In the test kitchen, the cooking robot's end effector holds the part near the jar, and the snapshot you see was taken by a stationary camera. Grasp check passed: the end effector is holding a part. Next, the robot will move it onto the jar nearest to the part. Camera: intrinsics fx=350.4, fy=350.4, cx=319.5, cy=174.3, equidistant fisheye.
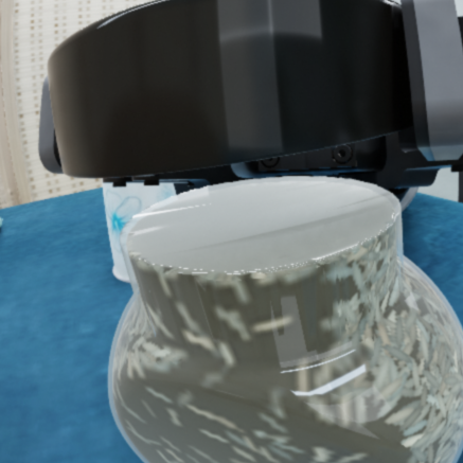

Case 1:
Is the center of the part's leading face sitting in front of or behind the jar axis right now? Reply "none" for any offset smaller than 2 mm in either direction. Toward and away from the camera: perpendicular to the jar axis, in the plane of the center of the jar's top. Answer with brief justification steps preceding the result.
Leading end at (240, 132), jar at (257, 206)
Gap along the axis ≈ 15.6 mm
Pushed straight on, it lands at (250, 213)
Its miss has a component of 5.8 px toward the viewer
Scale that way ≈ 1.49 px/mm
Offset = 5.8 / 1.49 = 3.9 mm
So: In front

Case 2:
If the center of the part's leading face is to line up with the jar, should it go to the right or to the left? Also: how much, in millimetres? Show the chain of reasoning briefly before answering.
Leading end at (240, 132), jar at (257, 206)
Gap along the axis ≈ 15.6 mm
Pushed straight on, it lands at (250, 213)
Its miss has a component of 7.9 px to the left
Scale that way ≈ 4.99 px/mm
Offset = 7.9 / 4.99 = 1.6 mm
So: 1.6 mm right

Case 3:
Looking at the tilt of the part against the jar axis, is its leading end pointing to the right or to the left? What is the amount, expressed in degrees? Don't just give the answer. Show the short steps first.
Leading end at (240, 132)
10 mm back along its center line: (233, 79)
If it were straight, that would be at (235, 79)
The difference has a component of 1.5 px to the left
At about 5.44 px/mm, that's 1.5 / 5.44 = 0.3 mm
Its top leans asin(0.3 / 10) = 2° that way, so its leading end points to the right
So: 2° right

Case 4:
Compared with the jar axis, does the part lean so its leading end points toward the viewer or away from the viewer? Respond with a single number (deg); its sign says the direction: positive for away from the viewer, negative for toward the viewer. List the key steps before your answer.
If it were straight, the part would be seen about 85° from end-on
It's seen about 85° from end-on
Its top leans 85 - 85 = 0°
So: 0
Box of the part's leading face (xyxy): [63, 111, 420, 178]
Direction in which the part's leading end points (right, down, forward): [0.10, 0.97, 0.23]
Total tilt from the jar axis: 2°
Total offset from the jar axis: 4.2 mm
